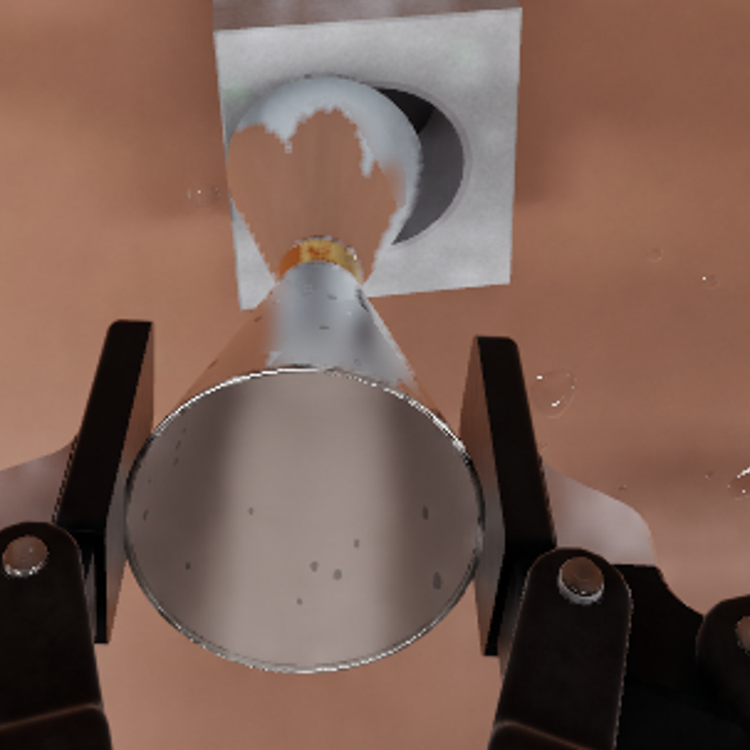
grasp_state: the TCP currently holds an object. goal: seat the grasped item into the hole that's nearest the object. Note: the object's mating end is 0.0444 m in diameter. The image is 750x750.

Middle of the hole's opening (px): [368, 171]
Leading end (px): [325, 170]
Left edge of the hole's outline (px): [272, 189]
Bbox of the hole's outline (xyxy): [270, 88, 464, 249]
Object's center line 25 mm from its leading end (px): [322, 219]
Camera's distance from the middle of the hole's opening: 27.3 cm
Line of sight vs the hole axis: 35 deg
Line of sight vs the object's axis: 23 deg
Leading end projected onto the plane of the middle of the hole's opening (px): [323, 154]
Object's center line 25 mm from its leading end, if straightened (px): [336, 239]
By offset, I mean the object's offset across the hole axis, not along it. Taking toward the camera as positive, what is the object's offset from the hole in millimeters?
7.0 mm
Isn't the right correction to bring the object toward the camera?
No
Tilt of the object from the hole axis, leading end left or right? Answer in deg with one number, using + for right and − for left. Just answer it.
4
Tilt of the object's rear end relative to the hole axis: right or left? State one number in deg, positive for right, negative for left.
-4
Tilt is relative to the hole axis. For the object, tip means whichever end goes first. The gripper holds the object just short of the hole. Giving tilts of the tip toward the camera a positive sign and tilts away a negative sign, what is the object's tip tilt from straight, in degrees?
-12°
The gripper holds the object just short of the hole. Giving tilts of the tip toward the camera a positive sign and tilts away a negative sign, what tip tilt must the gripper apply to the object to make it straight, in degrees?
+12°
